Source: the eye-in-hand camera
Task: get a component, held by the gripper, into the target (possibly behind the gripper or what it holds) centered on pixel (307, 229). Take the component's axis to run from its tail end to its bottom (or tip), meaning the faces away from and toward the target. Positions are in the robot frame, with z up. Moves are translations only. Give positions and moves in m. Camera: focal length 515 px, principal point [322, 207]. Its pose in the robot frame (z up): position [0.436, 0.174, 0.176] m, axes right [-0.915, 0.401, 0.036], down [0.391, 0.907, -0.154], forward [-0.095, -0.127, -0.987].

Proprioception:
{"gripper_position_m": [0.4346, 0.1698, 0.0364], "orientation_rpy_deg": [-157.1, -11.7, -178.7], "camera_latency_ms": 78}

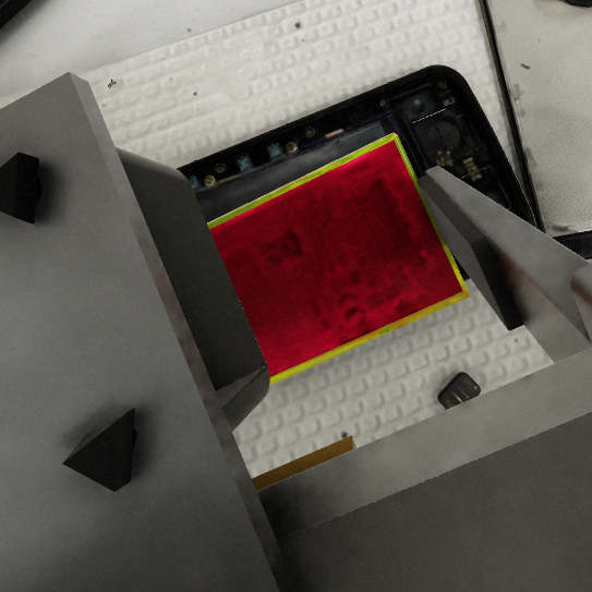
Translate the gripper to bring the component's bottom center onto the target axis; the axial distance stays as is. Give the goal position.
[0.4279, 0.1568, 0.0364]
